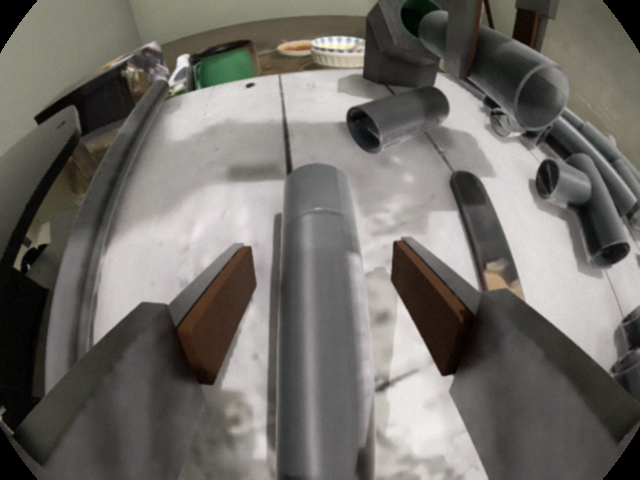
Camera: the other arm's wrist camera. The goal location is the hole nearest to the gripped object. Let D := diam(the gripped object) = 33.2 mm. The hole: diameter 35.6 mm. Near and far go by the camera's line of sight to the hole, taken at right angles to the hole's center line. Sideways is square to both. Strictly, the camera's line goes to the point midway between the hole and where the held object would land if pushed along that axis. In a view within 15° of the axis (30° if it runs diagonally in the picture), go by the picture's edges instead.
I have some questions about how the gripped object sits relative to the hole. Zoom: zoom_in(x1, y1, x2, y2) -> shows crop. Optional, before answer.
zoom_in(350, 0, 580, 230)
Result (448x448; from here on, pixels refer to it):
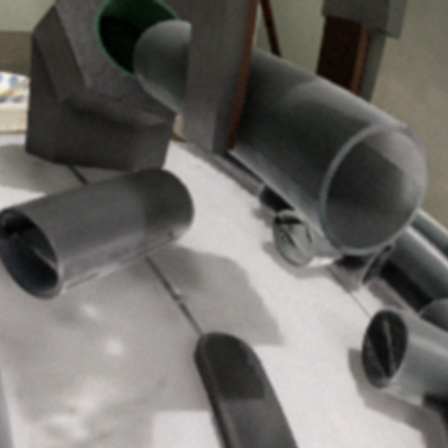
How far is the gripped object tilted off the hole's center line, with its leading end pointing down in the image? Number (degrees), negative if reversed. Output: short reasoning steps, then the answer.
Leading end at [176, 62]
50 mm back along its center line: [251, 103]
If it were straight, that would be at [259, 34]
The difference has a component of 61.6 px down in the image
At about 3.61 px/mm, that's 61.6 / 3.61 = 17.1 mm
Its back end leans asin(17.1 / 50) = 20° that way, so its leading end points up in the image
Final answer: -20
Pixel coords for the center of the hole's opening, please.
[143, 36]
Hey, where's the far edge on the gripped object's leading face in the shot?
[214, 49]
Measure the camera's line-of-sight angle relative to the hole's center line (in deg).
31
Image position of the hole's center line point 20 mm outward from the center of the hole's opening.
[168, 22]
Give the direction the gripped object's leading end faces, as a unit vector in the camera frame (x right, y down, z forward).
[-0.06, -0.83, 0.55]
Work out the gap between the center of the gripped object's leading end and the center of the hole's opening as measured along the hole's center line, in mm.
10.5
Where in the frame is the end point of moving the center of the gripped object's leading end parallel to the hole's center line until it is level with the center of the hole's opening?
[162, 67]
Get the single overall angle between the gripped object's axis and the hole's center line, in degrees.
25
